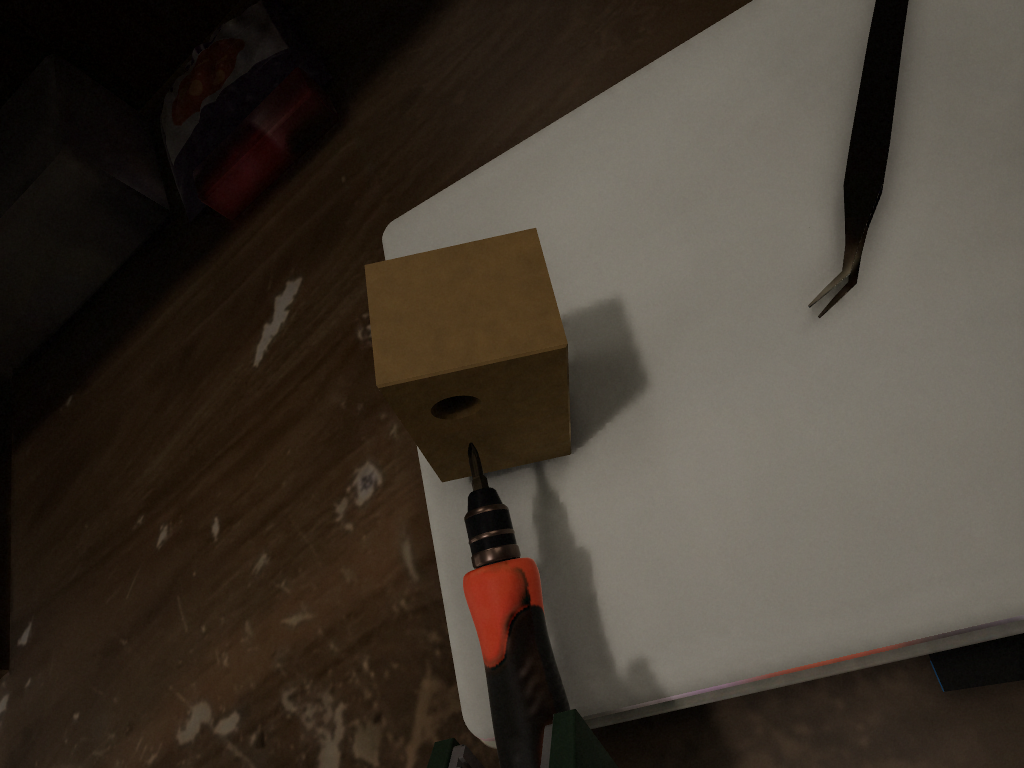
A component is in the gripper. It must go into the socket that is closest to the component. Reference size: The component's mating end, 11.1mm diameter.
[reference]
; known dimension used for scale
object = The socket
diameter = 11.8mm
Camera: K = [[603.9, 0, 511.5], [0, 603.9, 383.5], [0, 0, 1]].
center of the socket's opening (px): (456, 407)
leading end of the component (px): (470, 443)
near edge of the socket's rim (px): (454, 396)
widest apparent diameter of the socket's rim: 52 px
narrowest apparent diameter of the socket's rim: 23 px
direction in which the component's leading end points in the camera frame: [-0.23, -0.89, 0.38]
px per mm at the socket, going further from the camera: 1.9
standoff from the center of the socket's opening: 1.4 mm
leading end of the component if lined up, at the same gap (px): (457, 413)
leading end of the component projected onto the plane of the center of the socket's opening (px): (469, 437)
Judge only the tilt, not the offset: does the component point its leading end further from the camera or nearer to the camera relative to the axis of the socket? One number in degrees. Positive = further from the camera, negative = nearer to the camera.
-4
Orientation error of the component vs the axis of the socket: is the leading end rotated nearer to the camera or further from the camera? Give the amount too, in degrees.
nearer, 4°
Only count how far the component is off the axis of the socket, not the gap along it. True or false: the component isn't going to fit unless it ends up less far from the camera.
True
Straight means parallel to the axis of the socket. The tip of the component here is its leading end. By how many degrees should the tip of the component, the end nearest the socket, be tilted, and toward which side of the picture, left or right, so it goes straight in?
3° to the right
